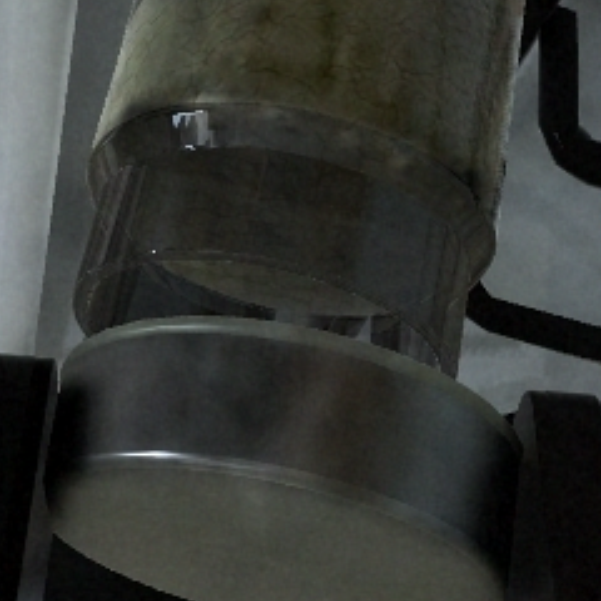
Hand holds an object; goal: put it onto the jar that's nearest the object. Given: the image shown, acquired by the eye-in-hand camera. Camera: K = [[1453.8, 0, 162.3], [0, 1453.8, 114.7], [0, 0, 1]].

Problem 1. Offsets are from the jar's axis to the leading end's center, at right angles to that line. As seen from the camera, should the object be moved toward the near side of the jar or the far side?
near

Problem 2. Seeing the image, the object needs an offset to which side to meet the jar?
The left

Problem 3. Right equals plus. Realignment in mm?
-4.1 mm
